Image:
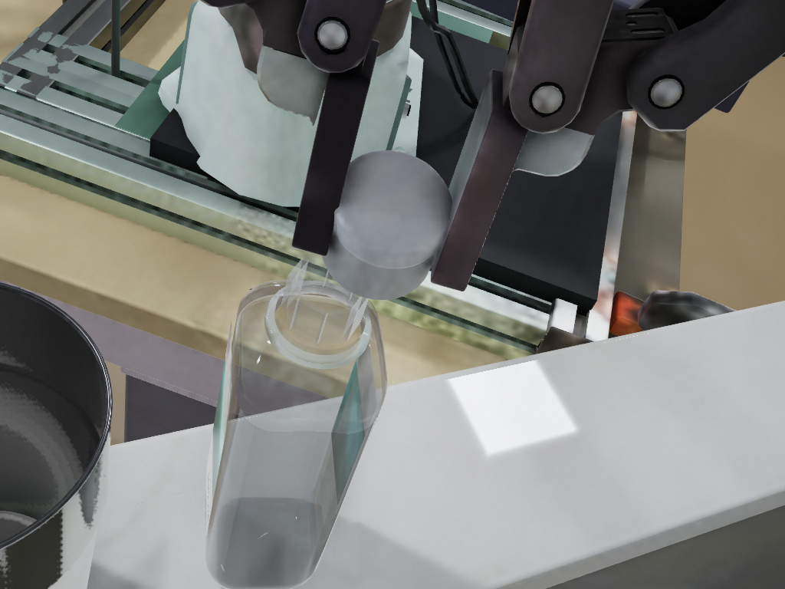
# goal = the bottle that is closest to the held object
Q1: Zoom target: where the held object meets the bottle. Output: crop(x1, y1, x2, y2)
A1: crop(200, 120, 480, 400)
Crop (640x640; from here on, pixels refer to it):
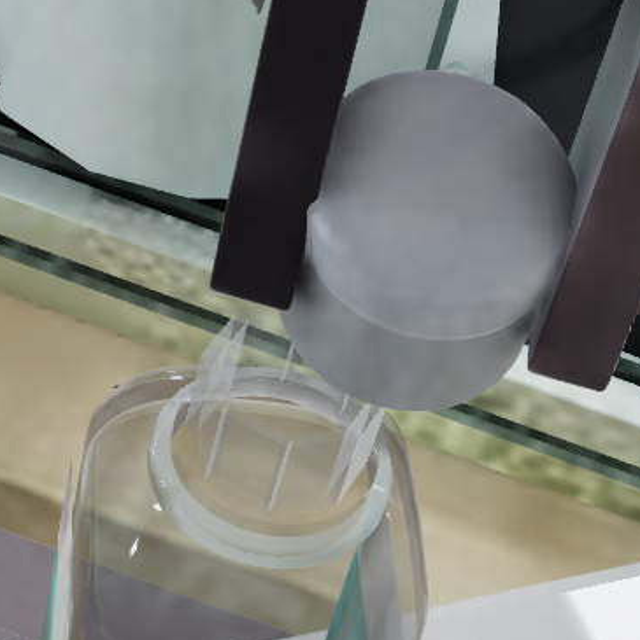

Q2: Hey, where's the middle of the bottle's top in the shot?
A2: (296, 373)

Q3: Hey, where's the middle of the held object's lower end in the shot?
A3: (403, 297)

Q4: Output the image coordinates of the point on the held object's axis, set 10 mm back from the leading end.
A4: (424, 240)

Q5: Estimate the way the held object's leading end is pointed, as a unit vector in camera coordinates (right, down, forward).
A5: [-0.19, 0.45, 0.87]

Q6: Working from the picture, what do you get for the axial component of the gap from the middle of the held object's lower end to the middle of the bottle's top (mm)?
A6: 14.1

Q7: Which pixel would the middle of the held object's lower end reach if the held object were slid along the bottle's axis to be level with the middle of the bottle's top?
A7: (370, 399)

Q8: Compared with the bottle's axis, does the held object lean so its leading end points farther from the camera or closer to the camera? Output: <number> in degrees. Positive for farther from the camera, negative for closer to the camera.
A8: 15

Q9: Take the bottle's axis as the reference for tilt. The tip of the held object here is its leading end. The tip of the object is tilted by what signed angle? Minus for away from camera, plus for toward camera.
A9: -15°

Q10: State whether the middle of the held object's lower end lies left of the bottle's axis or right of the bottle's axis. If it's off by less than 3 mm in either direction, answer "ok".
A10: right

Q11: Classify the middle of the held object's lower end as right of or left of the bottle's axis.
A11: right
